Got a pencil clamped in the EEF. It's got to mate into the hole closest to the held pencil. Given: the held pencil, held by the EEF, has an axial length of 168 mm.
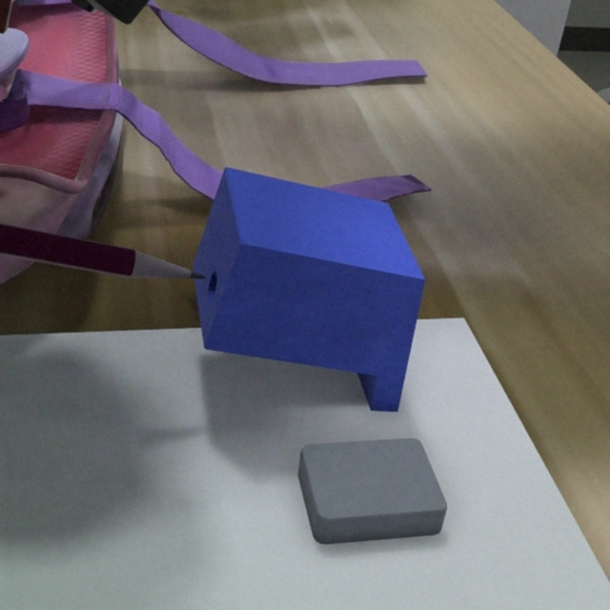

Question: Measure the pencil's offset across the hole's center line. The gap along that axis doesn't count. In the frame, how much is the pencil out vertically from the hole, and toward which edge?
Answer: 2 mm, toward the top edge

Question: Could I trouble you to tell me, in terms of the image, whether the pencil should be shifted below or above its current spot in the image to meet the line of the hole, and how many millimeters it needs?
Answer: Below, 2 mm

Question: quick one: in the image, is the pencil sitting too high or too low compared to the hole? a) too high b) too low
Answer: a
